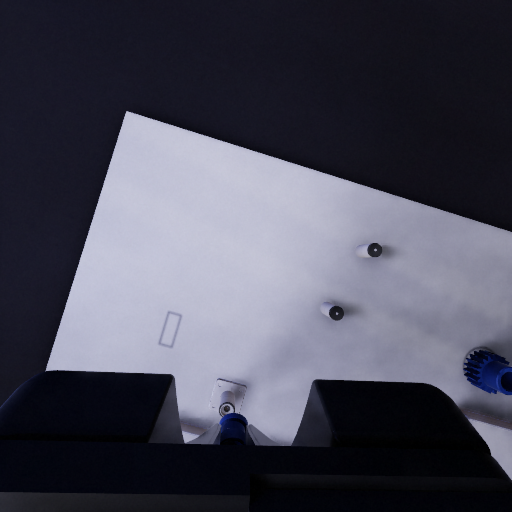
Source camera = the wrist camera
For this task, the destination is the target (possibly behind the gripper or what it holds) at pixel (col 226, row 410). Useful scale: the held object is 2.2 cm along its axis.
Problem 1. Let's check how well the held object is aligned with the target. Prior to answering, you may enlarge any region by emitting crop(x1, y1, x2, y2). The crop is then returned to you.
crop(180, 360, 280, 460)
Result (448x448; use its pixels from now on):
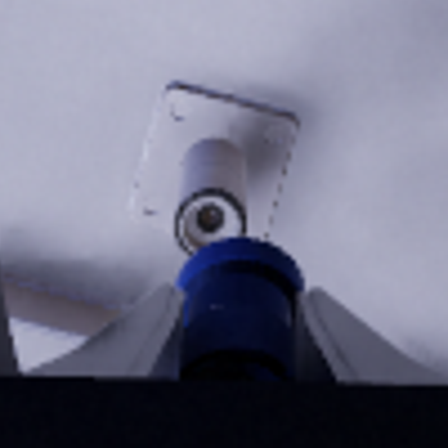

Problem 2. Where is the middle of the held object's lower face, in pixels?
[240, 288]

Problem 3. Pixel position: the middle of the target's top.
[210, 227]

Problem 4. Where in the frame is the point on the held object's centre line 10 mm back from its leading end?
[237, 365]

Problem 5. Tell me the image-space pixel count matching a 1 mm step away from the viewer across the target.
8.7

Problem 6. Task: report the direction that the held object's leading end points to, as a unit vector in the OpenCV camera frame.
[-0.04, -0.25, 0.97]

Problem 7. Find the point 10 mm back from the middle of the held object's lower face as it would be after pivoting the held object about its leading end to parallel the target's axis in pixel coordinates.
[239, 341]

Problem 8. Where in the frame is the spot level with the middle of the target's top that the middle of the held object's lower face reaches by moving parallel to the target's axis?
[241, 230]

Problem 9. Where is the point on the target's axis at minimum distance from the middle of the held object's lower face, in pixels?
[206, 285]

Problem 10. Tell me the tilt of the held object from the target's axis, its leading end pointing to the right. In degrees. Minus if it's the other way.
1

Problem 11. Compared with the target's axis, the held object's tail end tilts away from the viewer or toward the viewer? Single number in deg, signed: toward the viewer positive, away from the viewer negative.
-15
